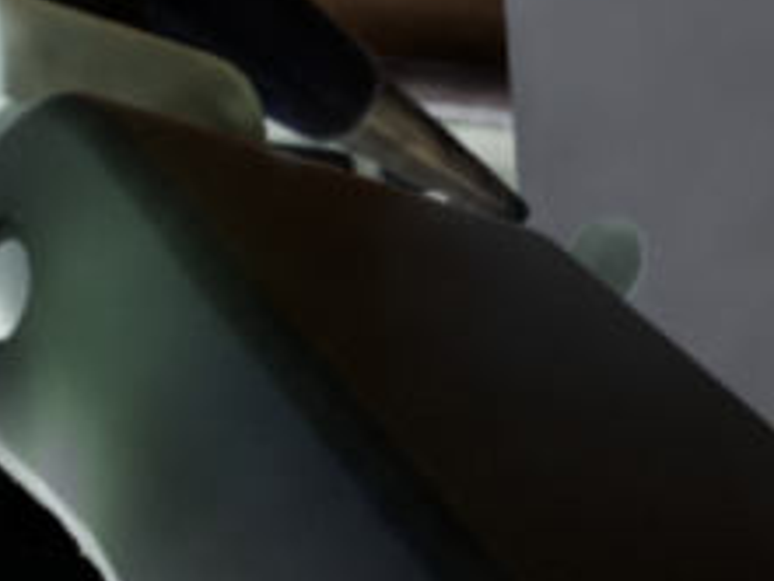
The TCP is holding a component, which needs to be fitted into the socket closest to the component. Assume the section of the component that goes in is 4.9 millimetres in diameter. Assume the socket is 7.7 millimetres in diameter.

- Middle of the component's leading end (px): (524, 218)
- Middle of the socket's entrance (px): (601, 266)
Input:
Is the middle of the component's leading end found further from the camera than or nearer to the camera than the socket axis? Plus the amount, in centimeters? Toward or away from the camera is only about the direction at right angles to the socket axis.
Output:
Nearer, 0.18 cm
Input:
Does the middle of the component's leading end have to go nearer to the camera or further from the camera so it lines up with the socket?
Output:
Further
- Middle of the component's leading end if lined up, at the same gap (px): (506, 218)
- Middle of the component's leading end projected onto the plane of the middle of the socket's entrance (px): (619, 267)
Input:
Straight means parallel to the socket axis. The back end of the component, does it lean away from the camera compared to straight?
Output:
Yes
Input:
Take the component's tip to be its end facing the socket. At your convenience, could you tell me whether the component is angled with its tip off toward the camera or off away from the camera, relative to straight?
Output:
Toward
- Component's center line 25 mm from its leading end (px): (266, 44)
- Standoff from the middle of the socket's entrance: 0.97 cm
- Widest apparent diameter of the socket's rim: 98 px
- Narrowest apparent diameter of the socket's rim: 71 px
